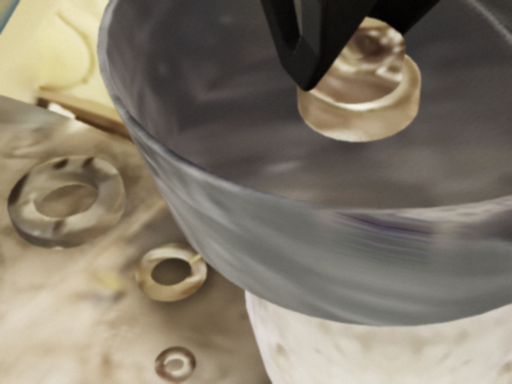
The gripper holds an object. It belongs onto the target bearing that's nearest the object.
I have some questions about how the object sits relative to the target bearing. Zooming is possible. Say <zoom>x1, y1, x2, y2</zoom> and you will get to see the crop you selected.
<zoom>270, 0, 490, 220</zoom>
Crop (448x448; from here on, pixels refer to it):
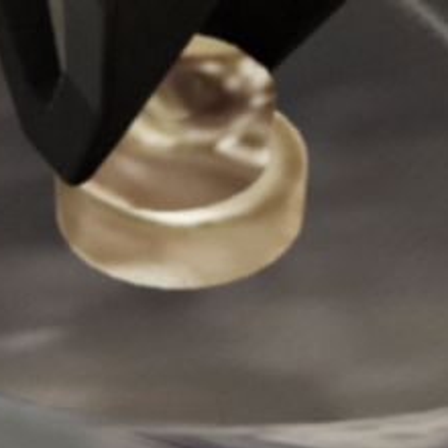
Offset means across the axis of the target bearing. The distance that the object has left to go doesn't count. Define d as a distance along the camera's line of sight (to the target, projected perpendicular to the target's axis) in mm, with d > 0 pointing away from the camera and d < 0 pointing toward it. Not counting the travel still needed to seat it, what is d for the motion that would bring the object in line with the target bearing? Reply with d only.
-2.9
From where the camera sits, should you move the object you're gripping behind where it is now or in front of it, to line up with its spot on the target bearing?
In front
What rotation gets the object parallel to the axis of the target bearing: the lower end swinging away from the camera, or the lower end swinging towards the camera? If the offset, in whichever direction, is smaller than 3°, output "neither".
neither
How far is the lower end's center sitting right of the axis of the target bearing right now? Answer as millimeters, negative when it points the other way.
-2.3
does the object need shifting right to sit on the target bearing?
yes
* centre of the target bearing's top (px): [179, 158]
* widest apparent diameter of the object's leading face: 212 px
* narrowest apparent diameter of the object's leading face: 128 px
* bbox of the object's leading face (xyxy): [59, 83, 271, 211]
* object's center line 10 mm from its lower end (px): [165, 93]
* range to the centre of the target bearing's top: 28.5 cm
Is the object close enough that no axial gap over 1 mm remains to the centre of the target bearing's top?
yes
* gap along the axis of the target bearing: 0.5 mm
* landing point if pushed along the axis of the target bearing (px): [165, 147]
